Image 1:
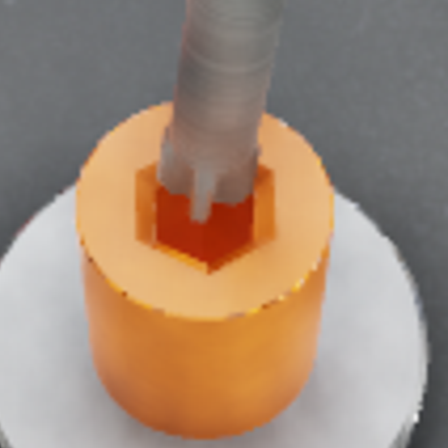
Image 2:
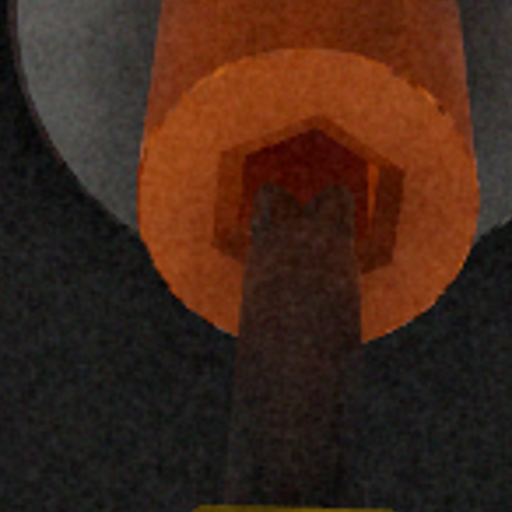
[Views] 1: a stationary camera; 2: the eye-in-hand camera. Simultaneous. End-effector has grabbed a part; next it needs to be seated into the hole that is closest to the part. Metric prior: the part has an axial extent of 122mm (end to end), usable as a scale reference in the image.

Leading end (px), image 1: (203, 194)
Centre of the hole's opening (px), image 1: (205, 204)
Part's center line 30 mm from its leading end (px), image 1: (235, 7)
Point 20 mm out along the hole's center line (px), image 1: (206, 100)
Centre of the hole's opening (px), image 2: (307, 208)
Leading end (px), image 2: (302, 221)
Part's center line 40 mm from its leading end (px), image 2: (296, 466)
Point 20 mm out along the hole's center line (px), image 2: (305, 345)
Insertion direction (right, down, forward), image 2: [-0.01, -0.63, 0.77]
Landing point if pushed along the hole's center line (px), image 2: (302, 209)
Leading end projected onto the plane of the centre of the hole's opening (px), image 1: (202, 202)
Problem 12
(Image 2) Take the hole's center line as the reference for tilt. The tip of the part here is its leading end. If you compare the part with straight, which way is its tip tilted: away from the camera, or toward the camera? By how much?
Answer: Away from the camera, 7 degrees
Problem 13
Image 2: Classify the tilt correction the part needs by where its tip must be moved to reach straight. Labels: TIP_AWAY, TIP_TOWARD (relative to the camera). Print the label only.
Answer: TIP_TOWARD
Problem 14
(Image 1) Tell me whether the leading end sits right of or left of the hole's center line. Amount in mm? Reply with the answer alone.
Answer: Left, 0.3 mm
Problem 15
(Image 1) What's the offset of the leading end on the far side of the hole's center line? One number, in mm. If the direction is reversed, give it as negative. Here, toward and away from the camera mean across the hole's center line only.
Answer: 0.2
